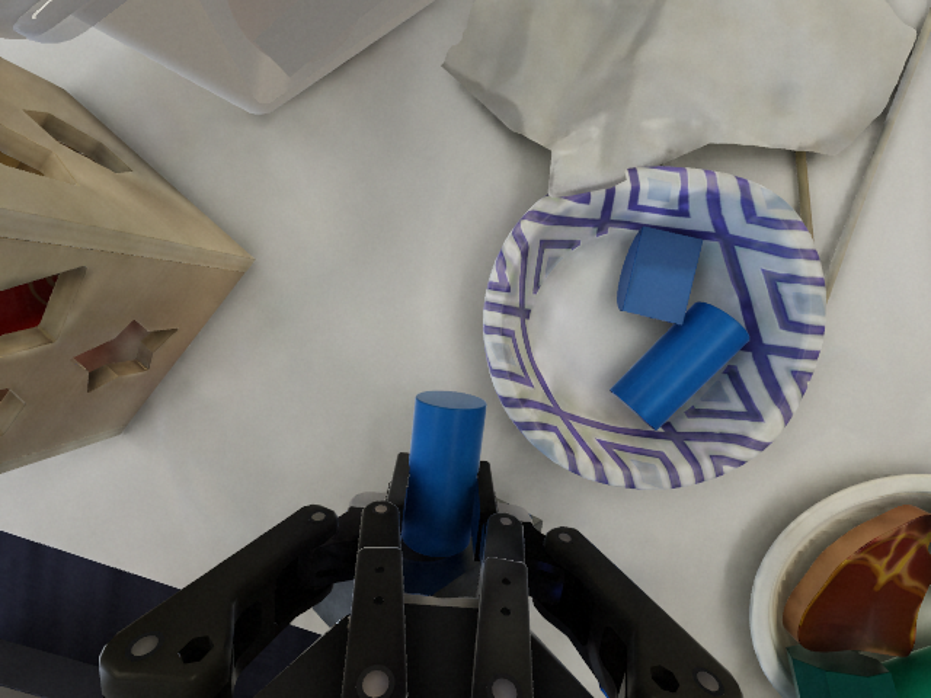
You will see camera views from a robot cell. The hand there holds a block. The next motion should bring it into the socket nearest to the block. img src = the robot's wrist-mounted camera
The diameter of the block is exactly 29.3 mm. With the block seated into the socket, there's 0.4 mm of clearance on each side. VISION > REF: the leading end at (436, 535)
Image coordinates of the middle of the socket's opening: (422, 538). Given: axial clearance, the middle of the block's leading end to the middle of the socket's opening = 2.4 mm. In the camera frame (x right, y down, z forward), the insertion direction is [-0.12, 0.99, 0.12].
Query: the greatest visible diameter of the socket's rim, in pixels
71
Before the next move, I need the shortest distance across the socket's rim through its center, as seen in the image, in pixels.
42
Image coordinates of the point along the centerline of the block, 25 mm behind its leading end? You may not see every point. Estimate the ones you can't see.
(442, 480)
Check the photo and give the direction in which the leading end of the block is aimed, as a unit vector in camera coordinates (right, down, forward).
[-0.11, 0.99, 0.12]
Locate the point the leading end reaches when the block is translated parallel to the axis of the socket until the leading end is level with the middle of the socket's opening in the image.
(435, 540)
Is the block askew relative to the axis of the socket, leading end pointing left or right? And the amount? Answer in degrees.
1° right
